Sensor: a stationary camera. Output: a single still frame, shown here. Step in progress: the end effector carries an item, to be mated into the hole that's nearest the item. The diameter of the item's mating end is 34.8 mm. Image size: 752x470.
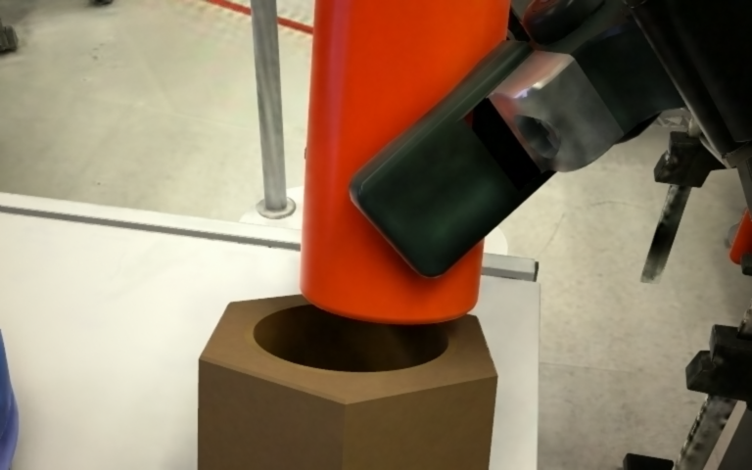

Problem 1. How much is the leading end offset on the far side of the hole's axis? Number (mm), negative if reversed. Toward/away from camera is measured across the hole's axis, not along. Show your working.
Leading end at [387, 296], hole at [351, 333]
Gap along the axis ≈ 6.5 mm
Pushed straight in, it lands at [385, 327]
Its miss has a component of 8.2 px away from the camera
Scale that way ≈ 1.78 px/mm
Offset = 8.2 / 1.78 = 4.6 mm
So: 4.6
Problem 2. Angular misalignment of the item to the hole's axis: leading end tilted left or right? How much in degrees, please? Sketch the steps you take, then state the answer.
Leading end at [387, 296]
50 mm back along its center line: [409, 33]
If it were straight, that would be at [404, 32]
The difference has a component of 4.9 px right
At about 5.53 px/mm, that's 4.9 / 5.53 = 0.9 mm
Its back end leans asin(0.9 / 50) = 1° that way, so its leading end points left
So: Left, 1°
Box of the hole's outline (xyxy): [253, 302, 448, 372]
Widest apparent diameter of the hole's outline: 195 px
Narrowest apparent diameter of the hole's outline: 69 px
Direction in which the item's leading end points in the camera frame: [-0.08, 0.97, 0.24]
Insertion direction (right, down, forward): [-0.06, 0.97, 0.24]
